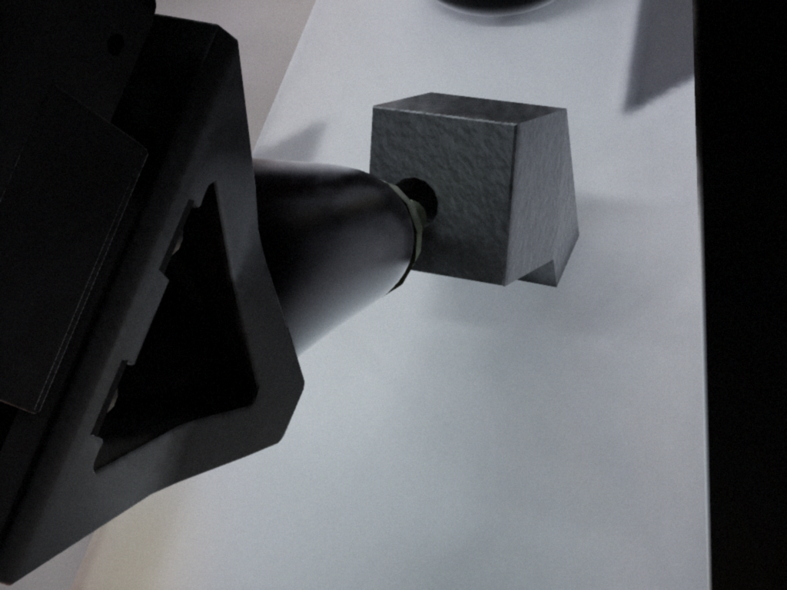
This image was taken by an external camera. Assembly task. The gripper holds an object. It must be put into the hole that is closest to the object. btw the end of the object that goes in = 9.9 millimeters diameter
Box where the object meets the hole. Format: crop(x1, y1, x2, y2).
crop(350, 140, 500, 290)
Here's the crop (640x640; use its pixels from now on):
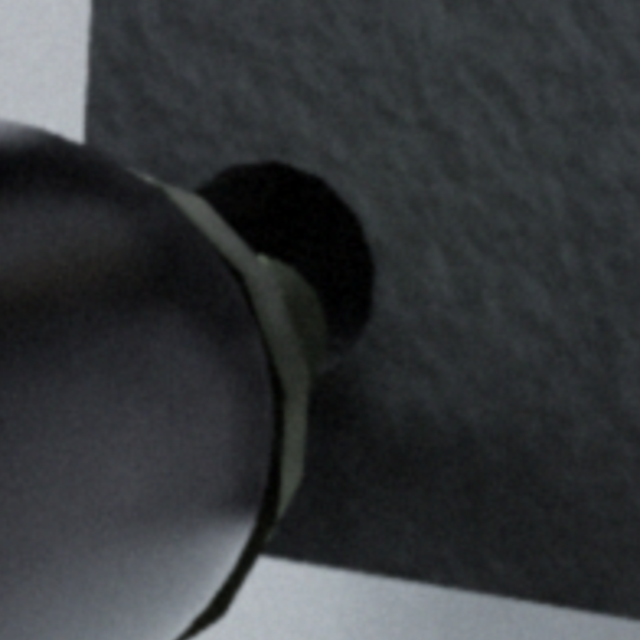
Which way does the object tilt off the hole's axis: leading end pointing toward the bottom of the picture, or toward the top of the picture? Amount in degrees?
1° up
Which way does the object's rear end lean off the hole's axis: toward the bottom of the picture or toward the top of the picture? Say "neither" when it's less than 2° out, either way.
neither
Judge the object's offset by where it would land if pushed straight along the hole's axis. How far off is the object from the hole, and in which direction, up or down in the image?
2.6 mm down
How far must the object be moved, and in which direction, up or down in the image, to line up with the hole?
2.6 mm up
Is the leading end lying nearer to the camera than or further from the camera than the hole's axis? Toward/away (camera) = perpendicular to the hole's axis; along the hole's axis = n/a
further
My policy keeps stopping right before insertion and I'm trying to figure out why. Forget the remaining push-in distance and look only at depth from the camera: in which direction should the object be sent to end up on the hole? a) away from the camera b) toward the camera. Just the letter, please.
b
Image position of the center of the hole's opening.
(270, 273)
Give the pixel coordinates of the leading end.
(258, 330)
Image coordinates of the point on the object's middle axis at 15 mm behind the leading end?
(133, 384)
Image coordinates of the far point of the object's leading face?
(195, 355)
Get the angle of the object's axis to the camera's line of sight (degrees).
28
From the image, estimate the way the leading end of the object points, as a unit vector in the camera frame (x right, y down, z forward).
[0.45, -0.23, 0.87]
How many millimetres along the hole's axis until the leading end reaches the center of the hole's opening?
1.5 mm
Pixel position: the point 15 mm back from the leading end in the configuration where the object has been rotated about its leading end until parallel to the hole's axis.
(137, 378)
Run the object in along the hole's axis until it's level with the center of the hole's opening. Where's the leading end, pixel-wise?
(270, 326)
